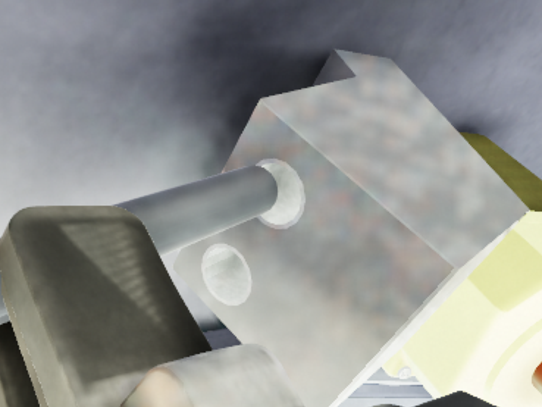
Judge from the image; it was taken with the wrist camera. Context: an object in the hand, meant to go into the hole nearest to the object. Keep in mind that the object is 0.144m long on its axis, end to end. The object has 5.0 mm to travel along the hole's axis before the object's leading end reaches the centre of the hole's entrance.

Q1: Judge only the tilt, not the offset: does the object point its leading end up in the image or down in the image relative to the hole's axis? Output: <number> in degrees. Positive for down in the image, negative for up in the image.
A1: 1
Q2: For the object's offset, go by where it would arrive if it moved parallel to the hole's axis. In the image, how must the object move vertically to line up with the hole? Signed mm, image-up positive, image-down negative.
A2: -2.3 mm
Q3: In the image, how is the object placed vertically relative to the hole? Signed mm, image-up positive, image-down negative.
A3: +2.3 mm
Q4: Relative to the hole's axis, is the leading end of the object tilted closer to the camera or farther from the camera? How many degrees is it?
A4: 8° farther
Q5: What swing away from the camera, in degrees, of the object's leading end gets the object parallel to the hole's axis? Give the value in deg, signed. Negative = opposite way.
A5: -8
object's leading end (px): (259, 188)
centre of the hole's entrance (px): (274, 194)
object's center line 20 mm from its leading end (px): (211, 206)
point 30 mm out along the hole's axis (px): (187, 230)
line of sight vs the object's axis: 31°
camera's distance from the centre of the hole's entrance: 15.3 cm
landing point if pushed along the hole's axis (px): (272, 183)
